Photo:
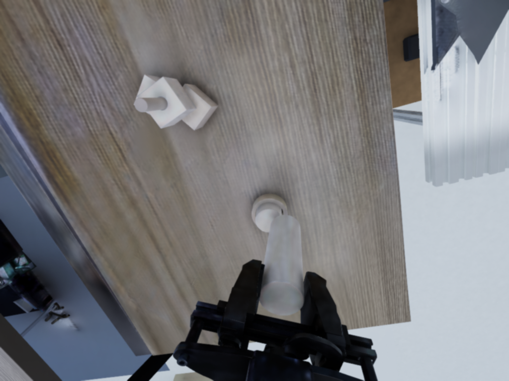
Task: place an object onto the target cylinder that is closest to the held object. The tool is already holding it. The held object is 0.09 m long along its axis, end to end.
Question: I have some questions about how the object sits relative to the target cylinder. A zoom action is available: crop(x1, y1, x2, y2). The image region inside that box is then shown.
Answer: crop(250, 180, 380, 310)
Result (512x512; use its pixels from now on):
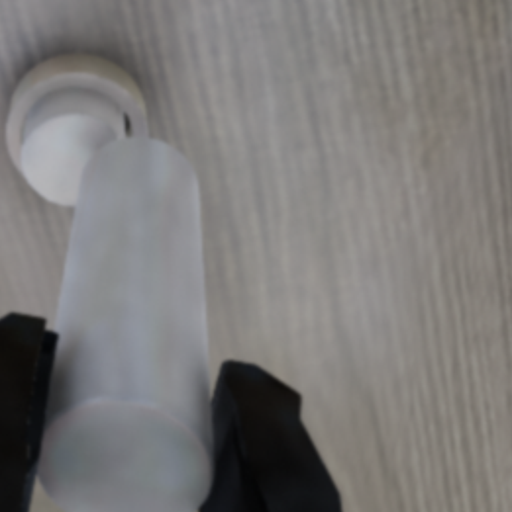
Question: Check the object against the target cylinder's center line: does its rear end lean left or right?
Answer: Left
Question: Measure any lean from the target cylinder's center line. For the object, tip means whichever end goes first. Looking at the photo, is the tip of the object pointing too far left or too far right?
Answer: It's pointing too far right.
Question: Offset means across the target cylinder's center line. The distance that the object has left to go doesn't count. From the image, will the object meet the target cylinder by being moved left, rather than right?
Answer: Yes
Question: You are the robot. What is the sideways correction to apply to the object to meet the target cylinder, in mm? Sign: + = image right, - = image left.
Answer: -17 mm
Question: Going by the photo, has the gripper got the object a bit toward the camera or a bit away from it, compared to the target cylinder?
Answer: A bit toward the camera, 2 mm.
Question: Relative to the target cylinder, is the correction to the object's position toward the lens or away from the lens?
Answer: Away from the lens
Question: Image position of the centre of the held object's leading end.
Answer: (138, 188)
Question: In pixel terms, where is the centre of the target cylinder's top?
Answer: (73, 161)
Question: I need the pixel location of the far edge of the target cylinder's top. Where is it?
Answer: (75, 207)
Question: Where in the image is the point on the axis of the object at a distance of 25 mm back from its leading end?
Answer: (135, 244)
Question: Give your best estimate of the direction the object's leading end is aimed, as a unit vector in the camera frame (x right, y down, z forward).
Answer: [0.15, -0.37, 0.92]
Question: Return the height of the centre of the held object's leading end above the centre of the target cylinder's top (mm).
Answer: 19
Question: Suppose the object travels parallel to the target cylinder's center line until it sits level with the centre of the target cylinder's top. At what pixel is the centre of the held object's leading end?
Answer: (135, 153)
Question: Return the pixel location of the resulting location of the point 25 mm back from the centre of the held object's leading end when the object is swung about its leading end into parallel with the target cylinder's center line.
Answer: (143, 245)
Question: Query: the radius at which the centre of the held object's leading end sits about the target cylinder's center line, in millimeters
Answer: 17
